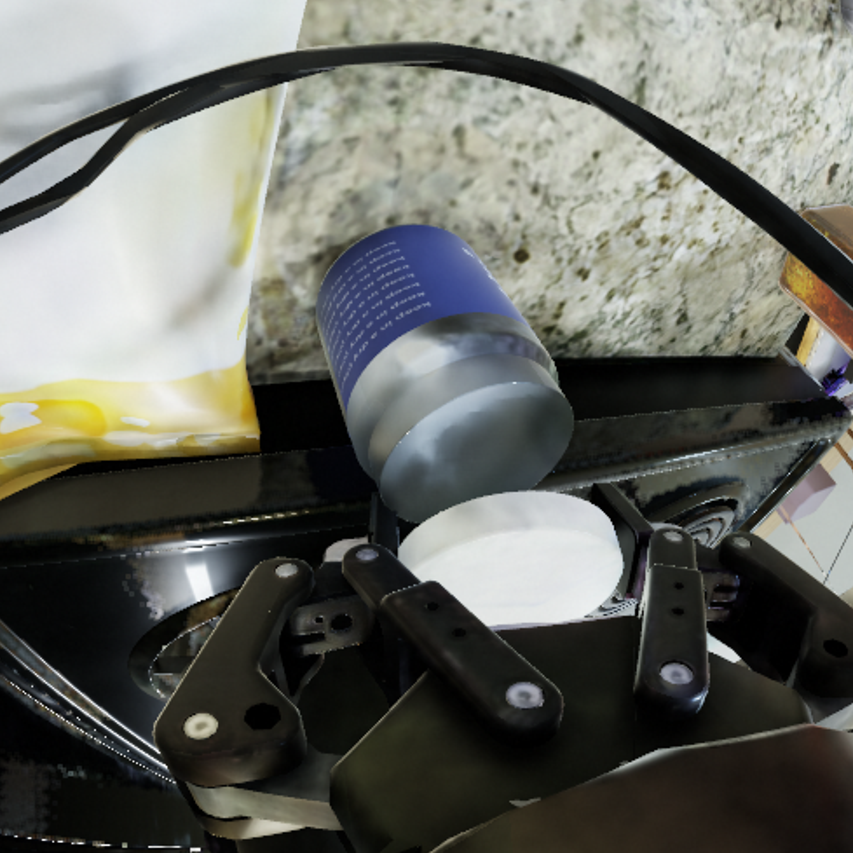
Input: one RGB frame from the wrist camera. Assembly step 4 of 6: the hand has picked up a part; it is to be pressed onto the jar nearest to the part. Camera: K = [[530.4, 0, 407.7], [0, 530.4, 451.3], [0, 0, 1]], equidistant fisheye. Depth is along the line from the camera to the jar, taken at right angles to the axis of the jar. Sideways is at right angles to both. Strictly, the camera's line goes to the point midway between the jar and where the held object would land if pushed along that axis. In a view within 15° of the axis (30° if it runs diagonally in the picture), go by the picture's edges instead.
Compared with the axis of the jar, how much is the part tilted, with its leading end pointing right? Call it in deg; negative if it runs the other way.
12
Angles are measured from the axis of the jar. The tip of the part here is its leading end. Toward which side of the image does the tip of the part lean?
Right
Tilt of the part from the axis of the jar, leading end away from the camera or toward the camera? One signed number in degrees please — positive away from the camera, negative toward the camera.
11
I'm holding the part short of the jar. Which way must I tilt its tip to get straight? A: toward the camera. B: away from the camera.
A
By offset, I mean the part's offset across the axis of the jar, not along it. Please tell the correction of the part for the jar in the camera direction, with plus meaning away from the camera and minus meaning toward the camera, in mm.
-22.3 mm
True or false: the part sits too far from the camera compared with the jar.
True
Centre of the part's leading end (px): (506, 563)
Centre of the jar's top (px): (482, 463)
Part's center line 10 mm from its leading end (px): (511, 593)
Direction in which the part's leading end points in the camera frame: [-0.04, -0.71, 0.70]
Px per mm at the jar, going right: 3.6
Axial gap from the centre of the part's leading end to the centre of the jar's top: 20.6 mm
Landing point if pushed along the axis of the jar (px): (480, 507)
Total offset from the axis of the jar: 23.1 mm
